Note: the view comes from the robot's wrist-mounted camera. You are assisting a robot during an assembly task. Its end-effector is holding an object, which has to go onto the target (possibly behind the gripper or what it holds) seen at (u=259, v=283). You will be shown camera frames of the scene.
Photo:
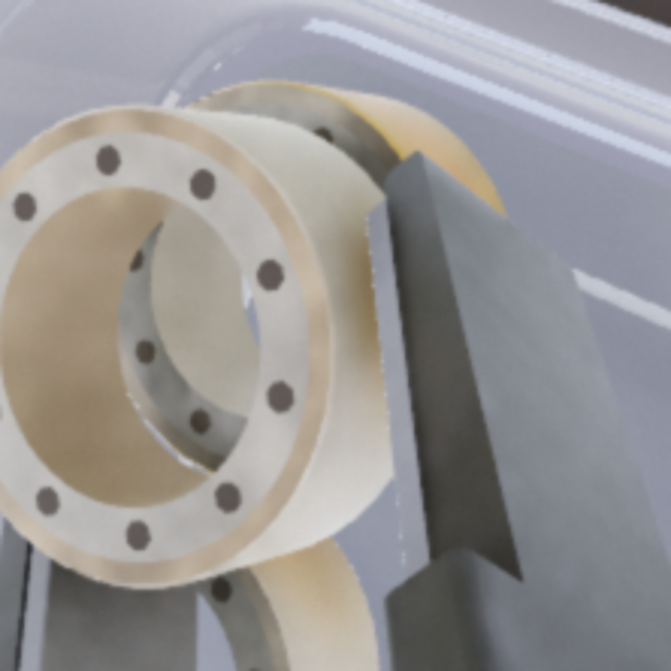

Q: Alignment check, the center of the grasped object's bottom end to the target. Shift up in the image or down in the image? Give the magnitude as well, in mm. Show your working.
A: Leading end at (236,336), target at (259,283)
Gap along the axis ≈ 12.8 mm
Pushed straight on, it lands at (307,331)
Its miss has a component of 49.9 px down in the image
Scale that way ≈ 10.02 px/mm
Offset = 49.9 / 10.02 = 5.0 mm
=> Up, 5.0 mm

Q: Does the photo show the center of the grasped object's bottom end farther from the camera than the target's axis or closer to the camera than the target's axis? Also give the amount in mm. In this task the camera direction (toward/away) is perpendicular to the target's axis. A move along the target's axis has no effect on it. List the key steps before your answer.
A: Leading end at (236,336), target at (259,283)
Gap along the axis ≈ 12.8 mm
Pushed straight on, it lands at (307,331)
Its miss has a component of 45.7 px closer to the camera
Scale that way ≈ 8.52 px/mm
Offset = 45.7 / 8.52 = 5.4 mm
=> Closer, 5.4 mm
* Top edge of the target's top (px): (252,79)
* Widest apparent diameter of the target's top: 409 px
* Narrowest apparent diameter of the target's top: 340 px
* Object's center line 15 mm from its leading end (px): (142,345)
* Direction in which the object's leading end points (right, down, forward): [0.50, -0.02, 0.87]
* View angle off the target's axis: 32°
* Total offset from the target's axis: 7.3 mm
